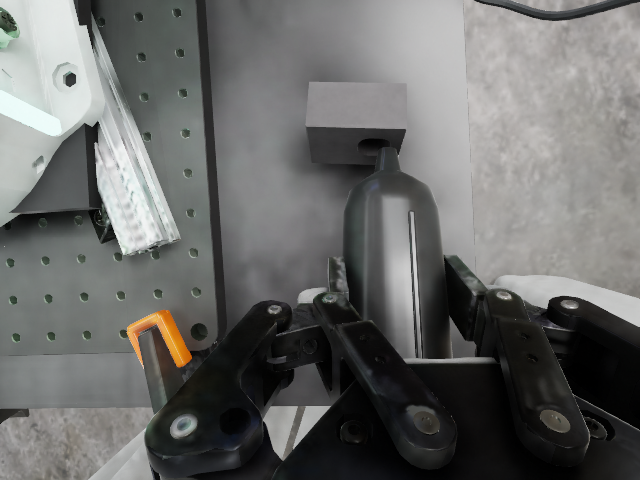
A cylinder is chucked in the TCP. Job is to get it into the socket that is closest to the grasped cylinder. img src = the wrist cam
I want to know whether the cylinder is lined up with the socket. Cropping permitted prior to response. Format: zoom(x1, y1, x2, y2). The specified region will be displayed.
zoom(300, 70, 480, 250)
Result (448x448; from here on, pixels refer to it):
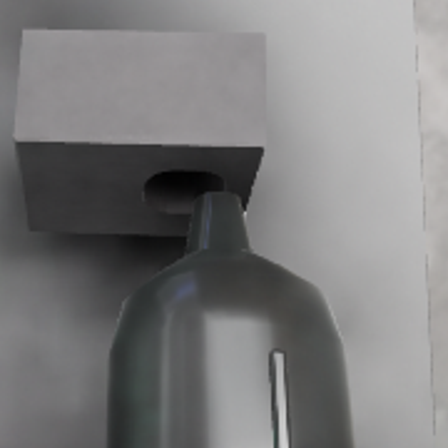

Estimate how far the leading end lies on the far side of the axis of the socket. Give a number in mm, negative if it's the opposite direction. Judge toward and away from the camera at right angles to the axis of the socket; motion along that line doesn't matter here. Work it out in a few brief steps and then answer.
Leading end at [216, 203], socket at [184, 192]
Gap along the axis ≈ 4.0 mm
Pushed straight in, it lands at [216, 186]
Its miss has a component of 5.2 px towards the camera
Scale that way ≈ 2.57 px/mm
Offset = 5.2 / 2.57 = 2.0 mm
Answer: -2.0

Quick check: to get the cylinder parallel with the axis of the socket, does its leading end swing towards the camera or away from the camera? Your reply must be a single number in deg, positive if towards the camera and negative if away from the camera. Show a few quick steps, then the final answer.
If it were straight, the cylinder would be seen about 59° from end-on
It's seen about 59° from end-on
Its back end leans 59 - 59 = 0°
Answer: 0

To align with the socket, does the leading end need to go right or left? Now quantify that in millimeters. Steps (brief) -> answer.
Leading end at [216, 203], socket at [184, 192]
Gap along the axis ≈ 4.0 mm
Pushed straight in, it lands at [216, 186]
Its miss has a component of 31.9 px right
Scale that way ≈ 4.77 px/mm
Offset = 31.9 / 4.77 = 6.7 mm
Answer: left, 6.7 mm

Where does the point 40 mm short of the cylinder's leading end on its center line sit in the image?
[222, 382]

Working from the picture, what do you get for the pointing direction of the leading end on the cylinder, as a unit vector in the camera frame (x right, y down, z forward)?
[0.03, -0.96, 0.29]

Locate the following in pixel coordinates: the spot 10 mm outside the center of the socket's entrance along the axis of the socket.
[183, 234]

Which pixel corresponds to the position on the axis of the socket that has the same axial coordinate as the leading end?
[184, 209]

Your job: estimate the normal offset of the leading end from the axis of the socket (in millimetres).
7.0 mm
